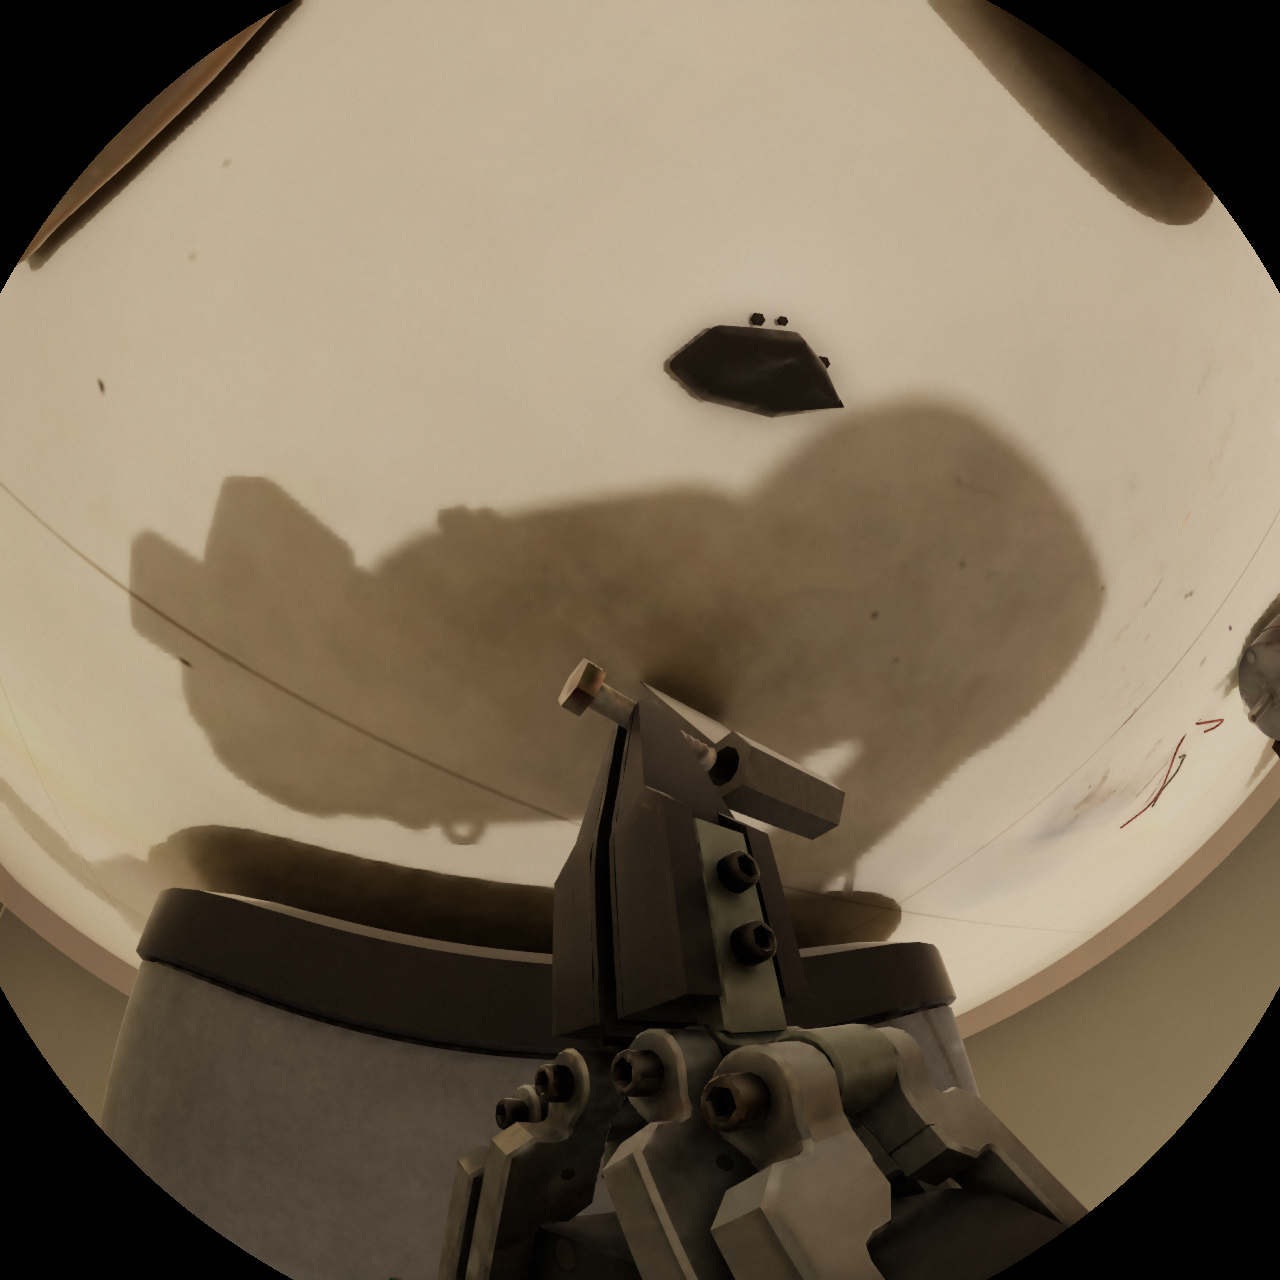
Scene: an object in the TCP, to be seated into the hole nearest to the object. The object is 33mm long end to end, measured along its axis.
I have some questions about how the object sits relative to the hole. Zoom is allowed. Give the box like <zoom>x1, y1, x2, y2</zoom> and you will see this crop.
<zoom>590, 650, 800, 860</zoom>
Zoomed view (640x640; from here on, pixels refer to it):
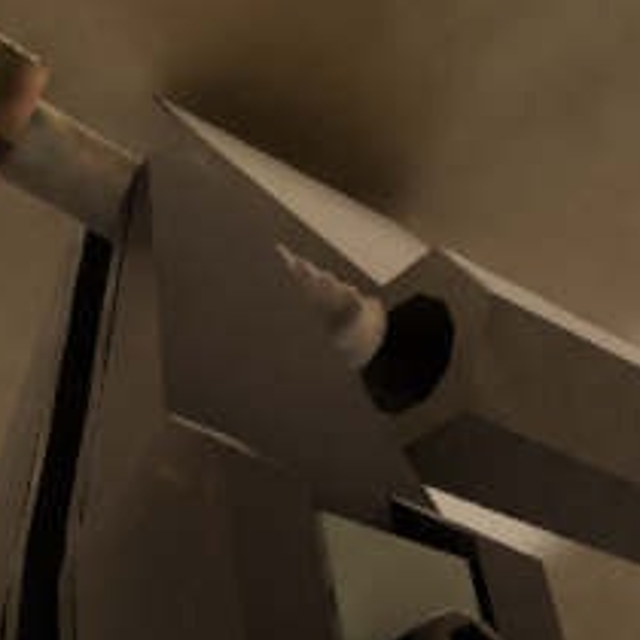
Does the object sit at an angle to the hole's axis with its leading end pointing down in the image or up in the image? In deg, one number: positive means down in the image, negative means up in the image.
4
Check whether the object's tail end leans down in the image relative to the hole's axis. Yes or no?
No
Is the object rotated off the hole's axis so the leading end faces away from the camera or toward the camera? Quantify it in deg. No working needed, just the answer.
Toward, 7 degrees
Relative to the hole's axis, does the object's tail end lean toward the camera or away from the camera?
Away
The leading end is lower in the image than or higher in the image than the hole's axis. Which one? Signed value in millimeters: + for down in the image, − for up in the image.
0.4
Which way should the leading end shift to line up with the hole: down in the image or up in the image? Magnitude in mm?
Up, 0.4 mm
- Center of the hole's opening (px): (407, 353)
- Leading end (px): (363, 339)
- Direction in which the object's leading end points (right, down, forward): [0.81, 0.52, 0.27]
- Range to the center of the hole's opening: 10.8 cm
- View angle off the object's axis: 60 degrees
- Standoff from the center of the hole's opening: 4.0 mm
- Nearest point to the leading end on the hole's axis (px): (366, 334)
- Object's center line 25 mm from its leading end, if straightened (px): (62, 196)
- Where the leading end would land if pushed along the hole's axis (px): (405, 358)
